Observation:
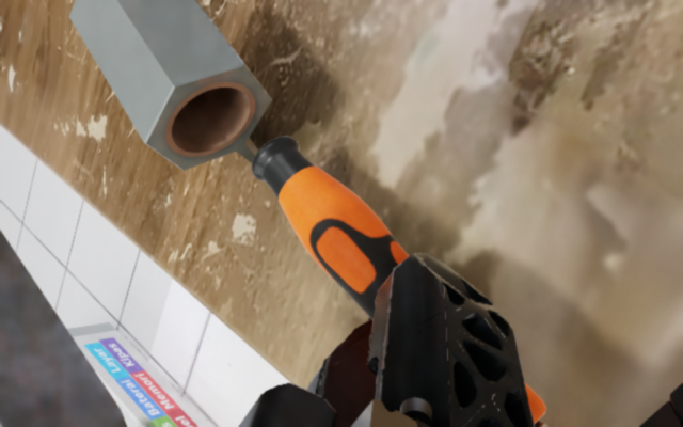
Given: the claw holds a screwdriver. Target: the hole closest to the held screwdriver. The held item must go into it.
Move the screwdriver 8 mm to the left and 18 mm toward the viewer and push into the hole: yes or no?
No. Tilt the screwdriver's rear end 5.1 degrees to the left, pivoting on its leading end. Then make that move, and slide it straight in.
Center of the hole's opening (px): (211, 121)
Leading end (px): (271, 153)
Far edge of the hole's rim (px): (227, 141)
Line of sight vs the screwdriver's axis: 57.8 degrees
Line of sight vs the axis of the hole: 51.1 degrees
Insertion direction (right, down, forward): [-0.54, -0.73, 0.42]
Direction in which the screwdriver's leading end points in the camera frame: [-0.61, -0.68, 0.40]
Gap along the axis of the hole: 7 mm
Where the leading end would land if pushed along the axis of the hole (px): (259, 137)
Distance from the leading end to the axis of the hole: 20 mm
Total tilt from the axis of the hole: 5.2 degrees
